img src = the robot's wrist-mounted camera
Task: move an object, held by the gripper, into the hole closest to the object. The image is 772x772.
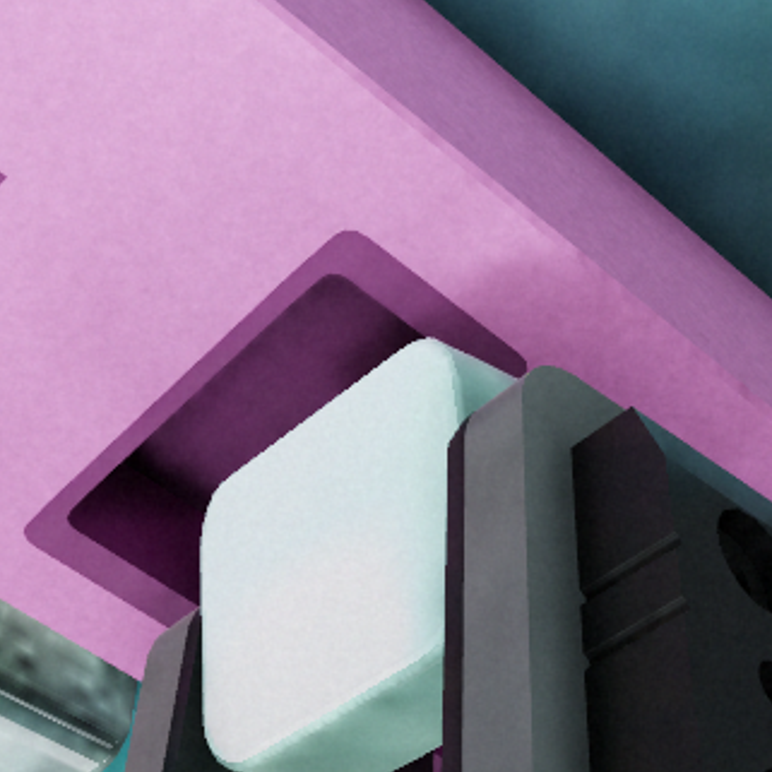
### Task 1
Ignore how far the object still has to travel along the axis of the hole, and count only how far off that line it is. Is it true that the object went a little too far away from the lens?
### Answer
No
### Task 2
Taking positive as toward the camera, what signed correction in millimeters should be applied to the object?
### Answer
-8.2 mm
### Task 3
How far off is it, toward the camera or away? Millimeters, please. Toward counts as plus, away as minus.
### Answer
+8.2 mm
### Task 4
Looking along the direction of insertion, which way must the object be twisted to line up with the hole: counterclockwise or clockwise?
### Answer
clockwise
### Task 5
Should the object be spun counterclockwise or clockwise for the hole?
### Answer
Clockwise
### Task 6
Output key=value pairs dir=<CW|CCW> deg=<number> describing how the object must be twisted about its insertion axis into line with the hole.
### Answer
dir=CW deg=2
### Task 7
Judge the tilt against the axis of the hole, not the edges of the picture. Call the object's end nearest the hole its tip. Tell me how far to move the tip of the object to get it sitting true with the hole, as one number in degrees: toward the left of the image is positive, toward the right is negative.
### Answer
-5°
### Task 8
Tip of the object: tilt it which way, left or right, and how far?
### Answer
5° to the right
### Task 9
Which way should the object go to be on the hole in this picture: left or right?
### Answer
left
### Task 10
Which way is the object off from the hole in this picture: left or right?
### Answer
right
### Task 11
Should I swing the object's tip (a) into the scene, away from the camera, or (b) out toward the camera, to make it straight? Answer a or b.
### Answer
a
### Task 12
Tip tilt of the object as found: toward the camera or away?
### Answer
As found, the tip is tilted 16° toward the camera.
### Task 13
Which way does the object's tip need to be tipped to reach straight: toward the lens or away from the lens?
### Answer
Away from the lens, by 16°.
